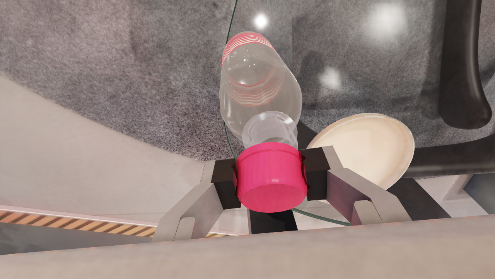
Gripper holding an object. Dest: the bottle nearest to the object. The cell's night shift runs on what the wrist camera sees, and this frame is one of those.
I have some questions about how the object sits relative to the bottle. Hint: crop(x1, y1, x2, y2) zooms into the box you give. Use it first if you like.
crop(210, 110, 320, 220)
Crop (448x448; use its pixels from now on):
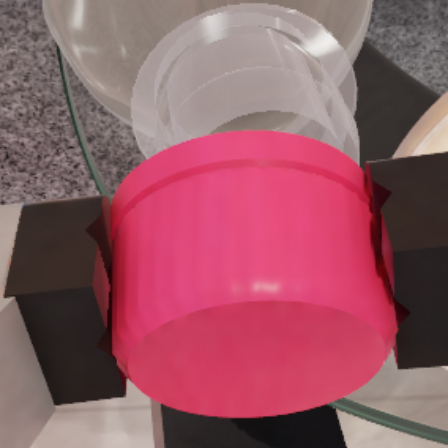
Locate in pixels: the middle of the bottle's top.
x=264, y=180
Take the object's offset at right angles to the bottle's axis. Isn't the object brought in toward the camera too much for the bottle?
Yes
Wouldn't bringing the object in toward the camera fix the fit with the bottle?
No
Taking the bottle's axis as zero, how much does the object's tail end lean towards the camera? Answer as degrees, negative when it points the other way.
-15
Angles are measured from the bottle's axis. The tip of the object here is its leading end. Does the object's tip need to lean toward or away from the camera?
It needs to lean away from the camera.
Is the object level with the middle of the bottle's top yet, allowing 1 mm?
no
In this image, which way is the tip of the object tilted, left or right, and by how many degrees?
Right, 7 degrees
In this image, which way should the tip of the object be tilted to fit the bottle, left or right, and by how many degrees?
Left, 7 degrees
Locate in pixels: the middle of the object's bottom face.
x=240, y=214
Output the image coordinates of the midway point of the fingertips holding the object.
x=240, y=212
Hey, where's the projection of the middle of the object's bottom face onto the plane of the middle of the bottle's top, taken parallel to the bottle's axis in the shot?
x=229, y=164
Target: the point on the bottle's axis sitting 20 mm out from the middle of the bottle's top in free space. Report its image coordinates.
x=294, y=288
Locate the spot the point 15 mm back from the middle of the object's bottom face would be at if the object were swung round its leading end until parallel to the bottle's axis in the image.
x=261, y=304
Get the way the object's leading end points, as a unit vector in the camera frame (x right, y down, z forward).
[-0.02, -0.76, 0.65]
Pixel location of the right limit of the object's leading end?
x=372, y=194
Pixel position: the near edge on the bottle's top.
x=244, y=100
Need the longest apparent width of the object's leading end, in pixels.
262 px
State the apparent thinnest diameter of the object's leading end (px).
150 px
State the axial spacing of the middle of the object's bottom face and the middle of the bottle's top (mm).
10.0 mm
